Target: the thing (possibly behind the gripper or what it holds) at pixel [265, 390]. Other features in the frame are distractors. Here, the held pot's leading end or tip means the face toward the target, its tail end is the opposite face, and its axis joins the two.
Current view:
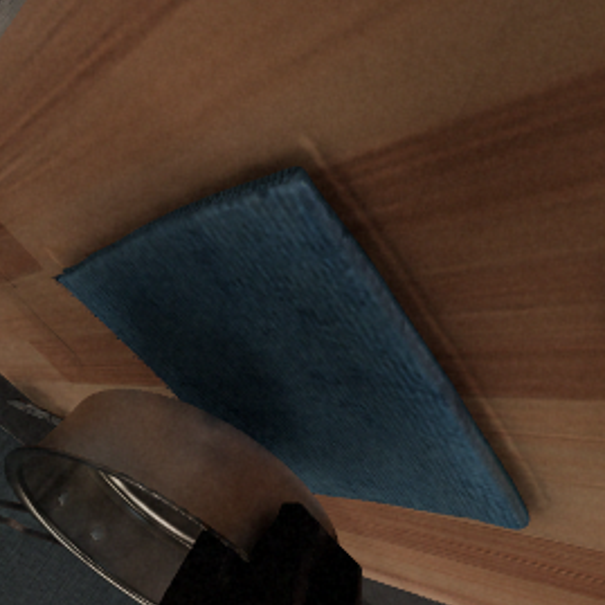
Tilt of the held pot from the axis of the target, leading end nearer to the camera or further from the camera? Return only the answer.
Further
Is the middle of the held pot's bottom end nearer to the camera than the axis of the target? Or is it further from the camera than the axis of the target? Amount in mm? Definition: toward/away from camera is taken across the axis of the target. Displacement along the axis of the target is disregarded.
22.4 mm further
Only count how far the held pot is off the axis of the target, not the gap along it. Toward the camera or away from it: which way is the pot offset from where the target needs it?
Away
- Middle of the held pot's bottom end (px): [203, 489]
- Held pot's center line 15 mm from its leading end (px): [177, 529]
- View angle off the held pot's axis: 66°
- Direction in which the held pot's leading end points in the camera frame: [0.49, -0.70, 0.52]
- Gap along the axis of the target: 28.5 mm
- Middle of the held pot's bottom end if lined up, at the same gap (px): [214, 470]
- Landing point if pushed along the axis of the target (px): [249, 417]
